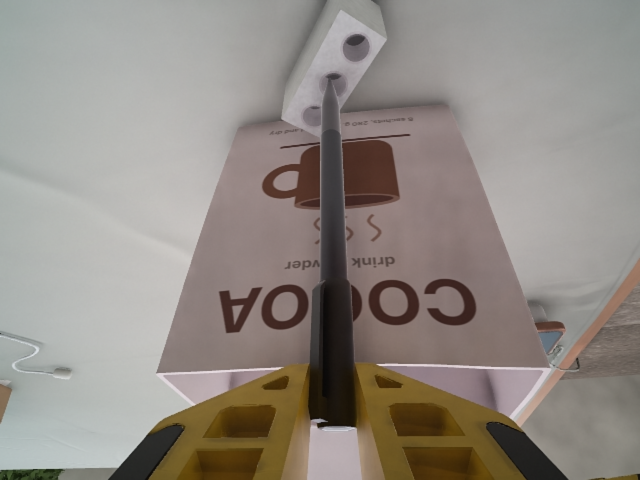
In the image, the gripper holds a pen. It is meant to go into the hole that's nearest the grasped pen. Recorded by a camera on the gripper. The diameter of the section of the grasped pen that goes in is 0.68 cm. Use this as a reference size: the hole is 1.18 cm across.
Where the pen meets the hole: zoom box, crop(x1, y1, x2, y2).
crop(280, 20, 380, 120)
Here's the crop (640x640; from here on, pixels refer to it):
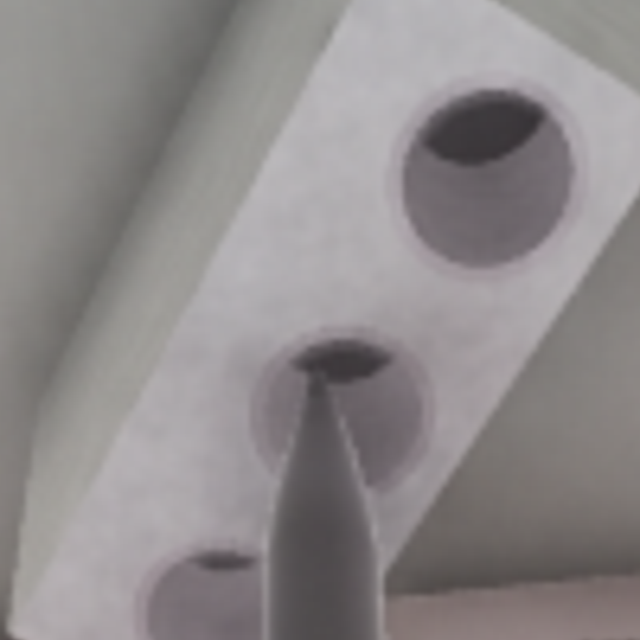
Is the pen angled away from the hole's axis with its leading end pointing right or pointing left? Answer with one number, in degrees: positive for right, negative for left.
0
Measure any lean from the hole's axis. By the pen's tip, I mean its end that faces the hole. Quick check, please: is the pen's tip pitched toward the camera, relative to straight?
Yes
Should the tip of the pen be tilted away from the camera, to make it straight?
Yes
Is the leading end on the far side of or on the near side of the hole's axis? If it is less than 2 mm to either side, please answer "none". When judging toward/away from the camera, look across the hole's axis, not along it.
near side
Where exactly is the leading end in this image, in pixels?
[317, 373]
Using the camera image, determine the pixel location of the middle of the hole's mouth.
[342, 416]
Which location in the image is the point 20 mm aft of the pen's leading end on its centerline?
[320, 541]
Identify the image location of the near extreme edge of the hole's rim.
[341, 338]
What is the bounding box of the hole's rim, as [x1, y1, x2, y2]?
[264, 339, 422, 490]
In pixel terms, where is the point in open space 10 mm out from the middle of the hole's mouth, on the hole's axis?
[344, 488]
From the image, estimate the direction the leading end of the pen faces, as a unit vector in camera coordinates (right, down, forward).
[0.01, -0.83, 0.56]
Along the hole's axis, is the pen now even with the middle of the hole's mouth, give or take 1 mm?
yes
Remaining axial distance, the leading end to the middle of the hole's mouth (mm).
0 mm
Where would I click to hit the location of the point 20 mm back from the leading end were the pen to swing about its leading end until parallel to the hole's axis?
[319, 520]
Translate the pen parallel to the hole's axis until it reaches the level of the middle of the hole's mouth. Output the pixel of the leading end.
[317, 373]
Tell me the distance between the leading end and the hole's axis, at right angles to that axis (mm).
4 mm
